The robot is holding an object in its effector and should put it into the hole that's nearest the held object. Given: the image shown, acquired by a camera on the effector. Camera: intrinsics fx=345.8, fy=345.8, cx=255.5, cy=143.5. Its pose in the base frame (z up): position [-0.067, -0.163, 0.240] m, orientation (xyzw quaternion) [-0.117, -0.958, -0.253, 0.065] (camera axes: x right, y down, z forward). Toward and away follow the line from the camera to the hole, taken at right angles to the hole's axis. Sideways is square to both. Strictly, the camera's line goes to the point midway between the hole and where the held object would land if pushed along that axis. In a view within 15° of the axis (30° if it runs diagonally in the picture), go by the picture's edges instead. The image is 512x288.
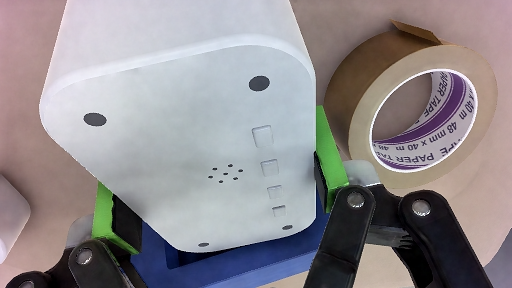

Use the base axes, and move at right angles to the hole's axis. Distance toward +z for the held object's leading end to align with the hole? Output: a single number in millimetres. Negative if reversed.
-4

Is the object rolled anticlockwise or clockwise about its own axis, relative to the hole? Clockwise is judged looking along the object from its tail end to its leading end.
Clockwise

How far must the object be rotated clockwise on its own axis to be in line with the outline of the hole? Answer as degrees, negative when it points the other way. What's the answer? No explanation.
-7

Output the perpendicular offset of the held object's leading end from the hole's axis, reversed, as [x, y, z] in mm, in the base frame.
[10.3, -1.6, -4.5]

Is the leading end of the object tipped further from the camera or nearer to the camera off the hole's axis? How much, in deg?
Further, 1°

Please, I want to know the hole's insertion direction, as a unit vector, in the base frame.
[-0.04, 0.91, -0.41]

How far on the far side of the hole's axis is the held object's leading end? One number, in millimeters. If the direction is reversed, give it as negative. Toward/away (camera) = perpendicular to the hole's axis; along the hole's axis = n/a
-6

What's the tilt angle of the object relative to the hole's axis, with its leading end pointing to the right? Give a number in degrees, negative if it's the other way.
+1
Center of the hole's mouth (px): [227, 208]
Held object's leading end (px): [244, 207]
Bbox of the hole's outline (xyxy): [158, 155, 305, 270]
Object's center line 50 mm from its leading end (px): [226, 165]
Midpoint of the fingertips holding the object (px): [214, 125]
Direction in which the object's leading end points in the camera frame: [0.14, 0.55, 0.82]
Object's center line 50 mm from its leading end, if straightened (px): [226, 163]
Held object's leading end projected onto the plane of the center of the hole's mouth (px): [245, 210]
